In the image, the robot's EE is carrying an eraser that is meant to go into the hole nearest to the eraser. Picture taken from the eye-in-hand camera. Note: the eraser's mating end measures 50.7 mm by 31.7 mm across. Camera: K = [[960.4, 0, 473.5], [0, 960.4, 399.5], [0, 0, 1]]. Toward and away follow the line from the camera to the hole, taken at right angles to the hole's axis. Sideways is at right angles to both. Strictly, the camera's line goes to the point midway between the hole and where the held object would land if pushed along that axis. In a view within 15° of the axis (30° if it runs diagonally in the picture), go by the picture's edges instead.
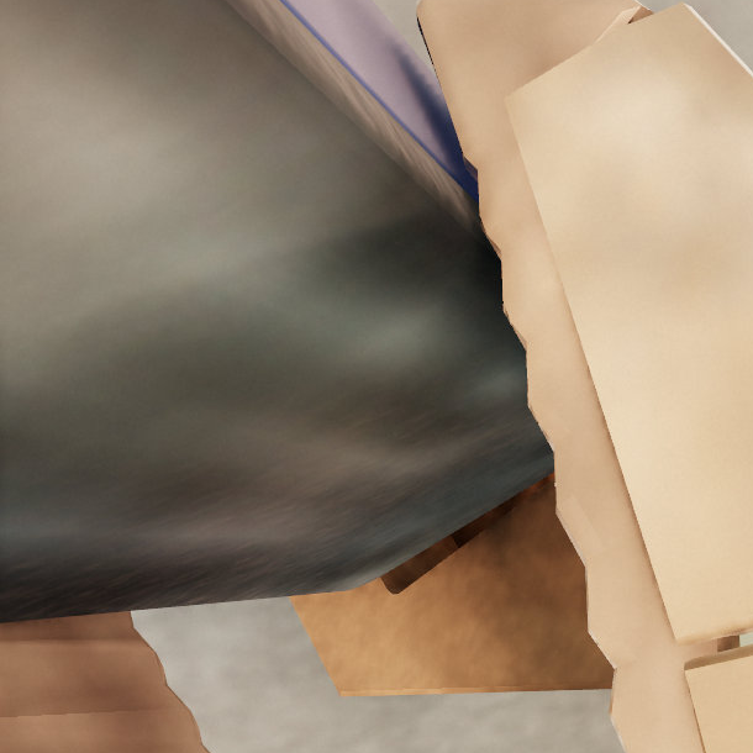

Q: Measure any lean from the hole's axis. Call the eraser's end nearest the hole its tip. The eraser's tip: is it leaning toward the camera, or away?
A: away
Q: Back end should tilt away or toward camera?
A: away
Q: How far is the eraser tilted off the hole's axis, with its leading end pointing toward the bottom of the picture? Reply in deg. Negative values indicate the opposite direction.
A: -1
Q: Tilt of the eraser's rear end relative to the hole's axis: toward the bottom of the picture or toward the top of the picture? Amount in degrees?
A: Down, 1°
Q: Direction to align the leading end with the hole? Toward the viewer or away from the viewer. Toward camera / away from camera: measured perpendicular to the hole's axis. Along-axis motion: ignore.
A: Away
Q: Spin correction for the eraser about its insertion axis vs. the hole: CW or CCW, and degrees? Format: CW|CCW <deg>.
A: CCW 6
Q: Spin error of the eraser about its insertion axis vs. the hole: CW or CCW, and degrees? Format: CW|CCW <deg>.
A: CW 6
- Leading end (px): (455, 402)
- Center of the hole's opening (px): (471, 404)
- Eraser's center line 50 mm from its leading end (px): (258, 325)
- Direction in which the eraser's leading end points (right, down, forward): [0.34, 0.14, 0.93]
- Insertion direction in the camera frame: [0.37, 0.18, 0.91]
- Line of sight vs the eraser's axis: 22°
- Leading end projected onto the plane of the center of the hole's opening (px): (477, 413)
